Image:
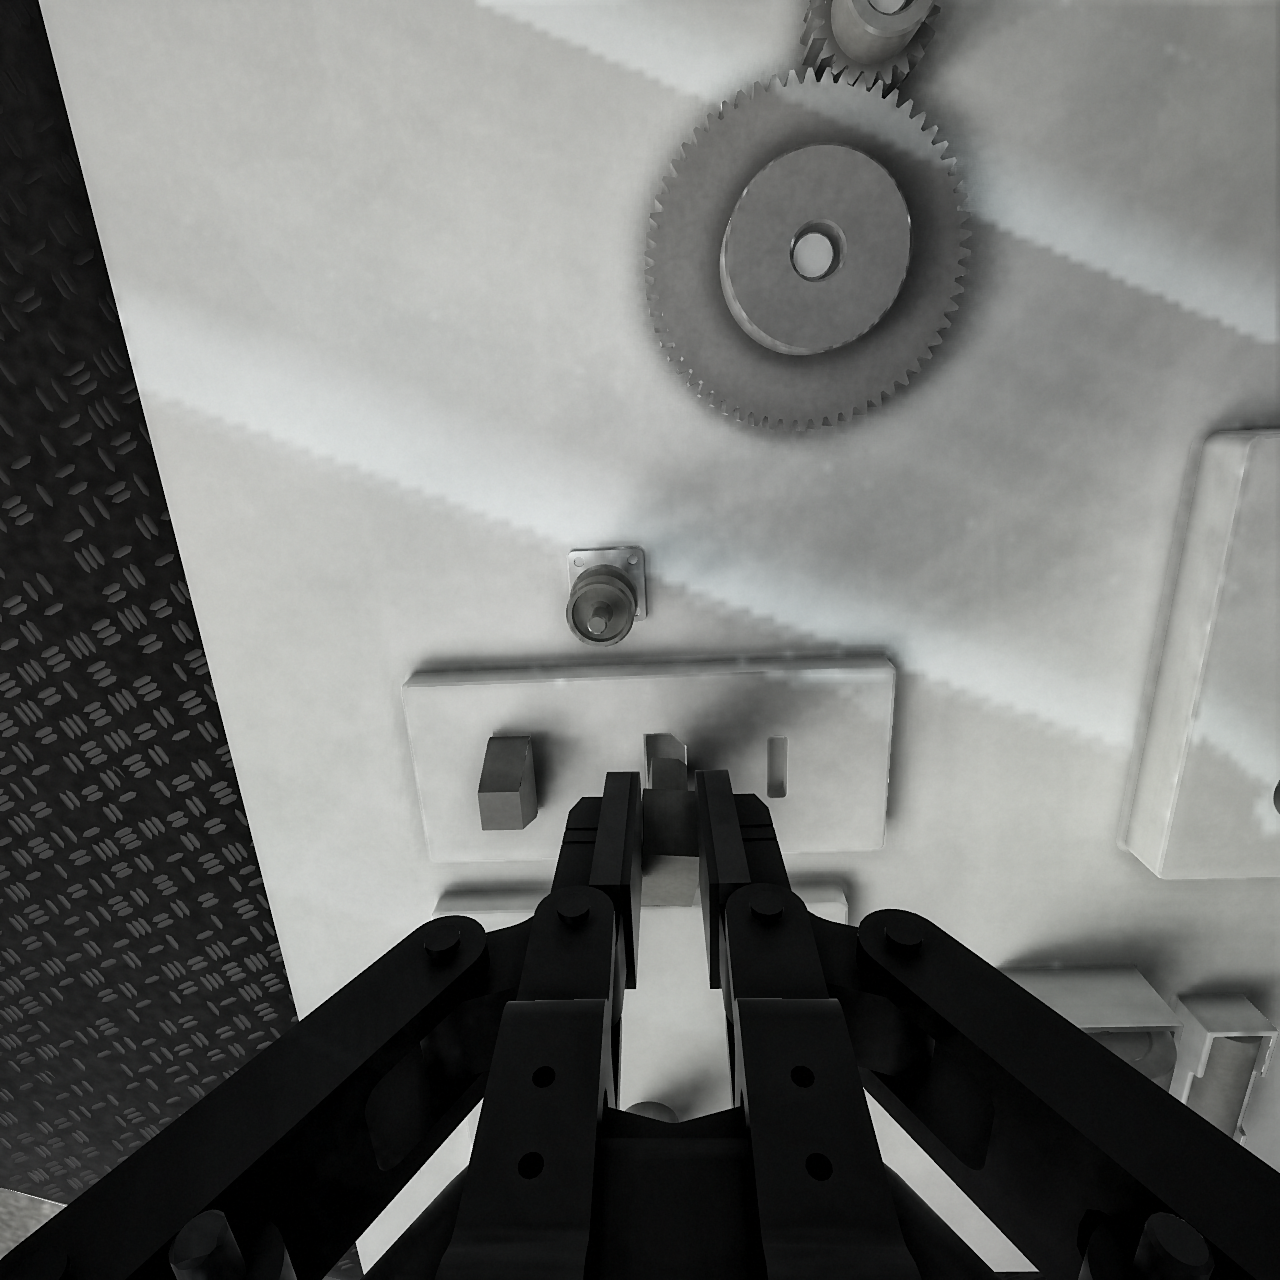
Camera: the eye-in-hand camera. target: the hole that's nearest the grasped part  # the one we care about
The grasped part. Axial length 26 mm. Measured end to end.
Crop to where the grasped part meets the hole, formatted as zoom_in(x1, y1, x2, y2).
zoom_in(520, 650, 790, 920)
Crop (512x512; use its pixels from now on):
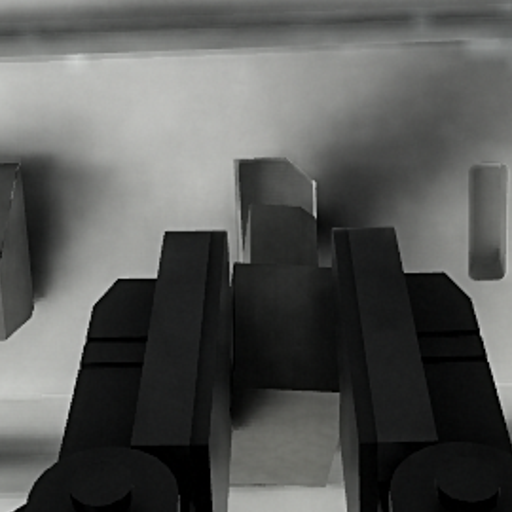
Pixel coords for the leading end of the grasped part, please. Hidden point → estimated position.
[277, 246]
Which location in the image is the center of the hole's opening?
[276, 224]
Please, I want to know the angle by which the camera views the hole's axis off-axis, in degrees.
29°
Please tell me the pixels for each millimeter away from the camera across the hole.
6.9
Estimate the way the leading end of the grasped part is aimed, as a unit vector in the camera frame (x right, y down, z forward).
[0.01, -0.68, 0.73]
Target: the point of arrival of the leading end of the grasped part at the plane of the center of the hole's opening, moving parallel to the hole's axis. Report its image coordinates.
[276, 222]
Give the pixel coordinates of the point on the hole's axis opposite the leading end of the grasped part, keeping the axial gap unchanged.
[277, 248]
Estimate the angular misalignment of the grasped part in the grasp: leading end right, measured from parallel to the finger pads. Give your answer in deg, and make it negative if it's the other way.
0
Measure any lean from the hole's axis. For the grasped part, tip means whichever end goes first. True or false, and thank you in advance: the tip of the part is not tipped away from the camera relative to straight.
True
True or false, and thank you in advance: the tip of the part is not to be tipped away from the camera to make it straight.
False
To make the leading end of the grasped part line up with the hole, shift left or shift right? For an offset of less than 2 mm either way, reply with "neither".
neither
